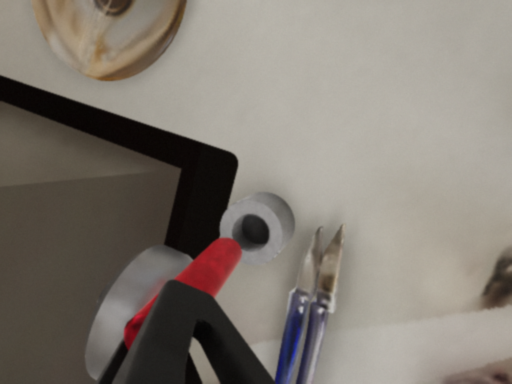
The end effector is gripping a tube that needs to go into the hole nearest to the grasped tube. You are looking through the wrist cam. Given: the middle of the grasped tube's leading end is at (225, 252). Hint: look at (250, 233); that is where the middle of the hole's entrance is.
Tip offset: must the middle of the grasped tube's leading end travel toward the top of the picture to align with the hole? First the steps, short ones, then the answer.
Leading end at (225, 252), hole at (250, 233)
Gap along the axis ≈ 31.8 mm
Pushed straight in, it lands at (254, 231)
Its miss has a component of 1.8 px toward the top of the picture
Scale that way ≈ 2.15 px/mm
Offset = 1.8 / 2.15 = 0.8 mm
Answer: No
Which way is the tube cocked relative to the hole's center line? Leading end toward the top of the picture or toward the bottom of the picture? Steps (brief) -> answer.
Leading end at (225, 252)
20 mm back along its center line: (206, 275)
If it were straight, that would be at (201, 270)
The difference has a component of 3.9 px toward the bottom of the picture
At about 2.83 px/mm, that's 3.9 / 2.83 = 1.4 mm
Its back end leans asin(1.4 / 20) = 4° that way, so its leading end points toward the top of the picture
Answer: Up
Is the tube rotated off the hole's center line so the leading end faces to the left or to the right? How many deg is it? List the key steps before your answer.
Leading end at (225, 252)
20 mm back along its center line: (206, 275)
If it were straight, that would be at (201, 270)
The difference has a component of 4.7 px to the right
At about 2.71 px/mm, that's 4.7 / 2.71 = 1.7 mm
Its back end leans asin(1.7 / 20) = 5° that way, so its leading end points to the left
Answer: Left, 5 deg
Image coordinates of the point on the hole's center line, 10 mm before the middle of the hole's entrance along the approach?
(242, 239)
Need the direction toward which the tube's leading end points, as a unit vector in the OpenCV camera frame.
[0.25, -0.24, 0.94]
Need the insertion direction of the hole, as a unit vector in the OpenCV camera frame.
[0.34, -0.17, 0.93]
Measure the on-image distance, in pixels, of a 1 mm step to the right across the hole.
2.1
